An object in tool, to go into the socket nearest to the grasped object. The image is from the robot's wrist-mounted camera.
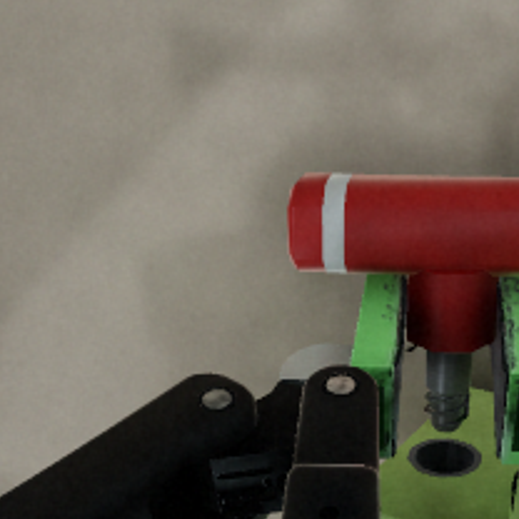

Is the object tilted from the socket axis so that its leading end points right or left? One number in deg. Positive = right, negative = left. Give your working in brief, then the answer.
Leading end at (446, 427)
50 mm back along its center line: (454, 210)
If it were straight, that would be at (457, 210)
The difference has a component of 2.6 px left
At about 5.04 px/mm, that's 2.6 / 5.04 = 0.5 mm
Its rear end leans asin(0.5 / 50) = 1° that way, so its leading end points right
Answer: 1
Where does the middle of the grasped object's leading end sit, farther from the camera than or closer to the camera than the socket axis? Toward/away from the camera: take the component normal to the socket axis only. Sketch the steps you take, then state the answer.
Leading end at (446, 427), socket at (444, 457)
Gap along the axis ≈ 9.2 mm
Pushed straight in, it lands at (444, 461)
Its miss has a component of 4.2 px closer to the camera
Scale that way ≈ 2.37 px/mm
Offset = 4.2 / 2.37 = 1.8 mm
Answer: Closer
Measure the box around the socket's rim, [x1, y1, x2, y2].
[414, 441, 474, 473]
